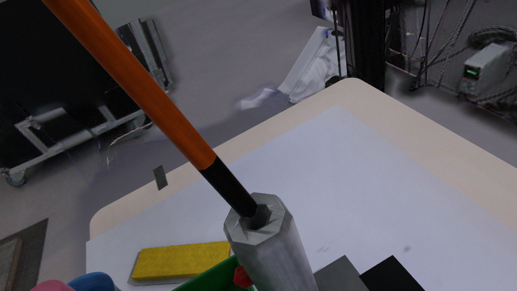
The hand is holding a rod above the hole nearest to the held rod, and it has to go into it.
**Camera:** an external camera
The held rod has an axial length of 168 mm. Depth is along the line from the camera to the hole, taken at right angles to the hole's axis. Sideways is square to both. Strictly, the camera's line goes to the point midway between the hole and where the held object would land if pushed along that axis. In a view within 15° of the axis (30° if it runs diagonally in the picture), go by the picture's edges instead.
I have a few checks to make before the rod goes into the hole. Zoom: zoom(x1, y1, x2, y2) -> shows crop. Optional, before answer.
zoom(200, 160, 300, 260)
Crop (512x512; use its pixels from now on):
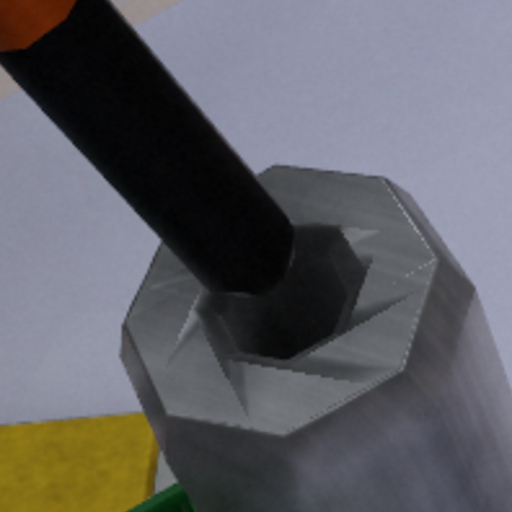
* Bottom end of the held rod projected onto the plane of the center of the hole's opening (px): [275, 291]
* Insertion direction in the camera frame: [0.27, 0.72, 0.64]
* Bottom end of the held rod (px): [265, 271]
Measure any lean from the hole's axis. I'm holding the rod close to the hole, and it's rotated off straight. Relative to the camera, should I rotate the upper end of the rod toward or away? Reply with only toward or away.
toward
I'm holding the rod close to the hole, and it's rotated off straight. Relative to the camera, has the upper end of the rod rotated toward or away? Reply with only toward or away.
away
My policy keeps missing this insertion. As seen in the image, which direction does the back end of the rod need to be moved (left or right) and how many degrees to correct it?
Right, 11 degrees
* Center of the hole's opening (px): [279, 290]
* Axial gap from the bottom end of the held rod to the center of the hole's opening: 2.4 mm
